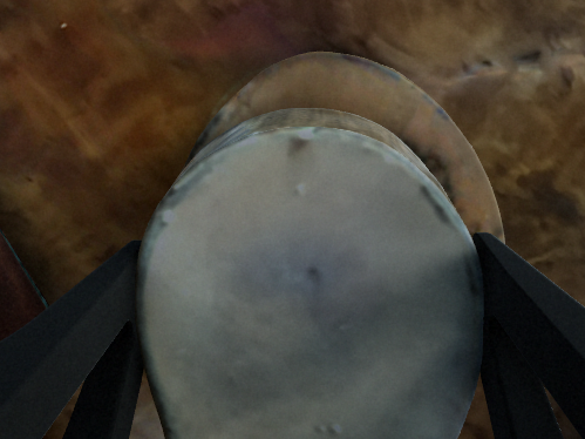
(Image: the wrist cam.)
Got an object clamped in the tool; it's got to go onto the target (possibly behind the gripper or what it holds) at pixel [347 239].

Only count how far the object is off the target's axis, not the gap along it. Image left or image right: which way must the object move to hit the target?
Image right

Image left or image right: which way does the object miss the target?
Image left

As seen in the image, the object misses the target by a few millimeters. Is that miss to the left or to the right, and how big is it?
To the left, 13.0 mm

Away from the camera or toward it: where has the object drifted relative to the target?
Away from it

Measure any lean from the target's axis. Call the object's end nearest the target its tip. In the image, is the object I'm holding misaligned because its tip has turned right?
Yes
